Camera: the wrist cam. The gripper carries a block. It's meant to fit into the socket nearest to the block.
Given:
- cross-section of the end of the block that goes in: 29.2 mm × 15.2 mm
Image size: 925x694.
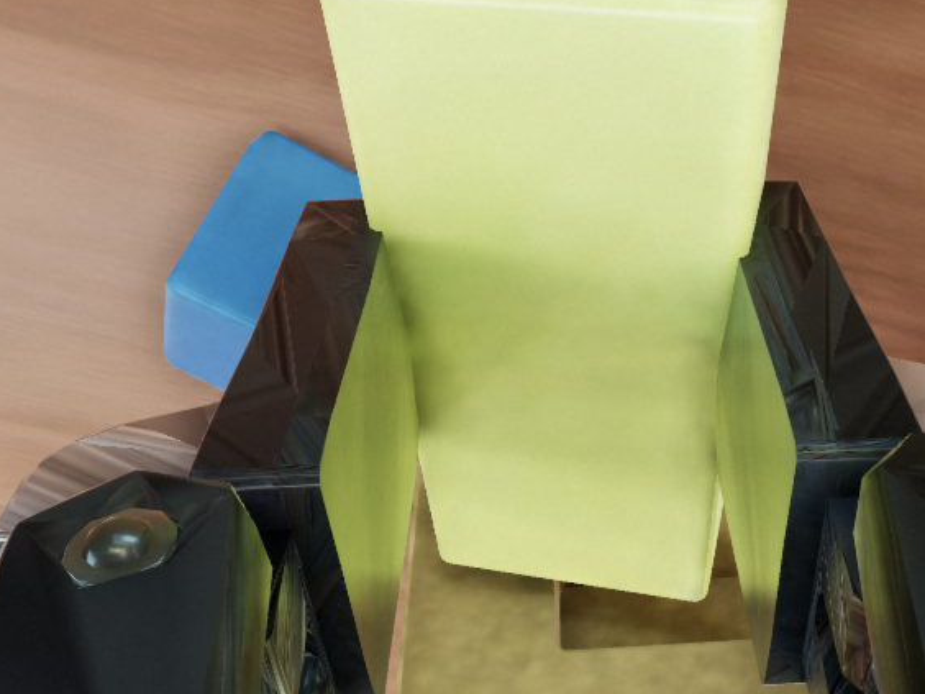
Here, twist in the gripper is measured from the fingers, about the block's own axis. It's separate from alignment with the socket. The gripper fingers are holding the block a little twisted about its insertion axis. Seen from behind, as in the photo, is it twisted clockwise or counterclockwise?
Clockwise
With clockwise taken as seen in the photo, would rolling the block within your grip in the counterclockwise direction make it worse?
No
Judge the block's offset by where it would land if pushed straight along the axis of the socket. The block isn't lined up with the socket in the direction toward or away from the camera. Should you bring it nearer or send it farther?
Farther
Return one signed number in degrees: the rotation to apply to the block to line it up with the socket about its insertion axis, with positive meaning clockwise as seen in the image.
-14.7
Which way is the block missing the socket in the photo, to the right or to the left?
It's missing it to the left.
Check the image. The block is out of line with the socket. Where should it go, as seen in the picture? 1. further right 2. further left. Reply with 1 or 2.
1
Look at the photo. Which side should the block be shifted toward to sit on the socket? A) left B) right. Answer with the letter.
B
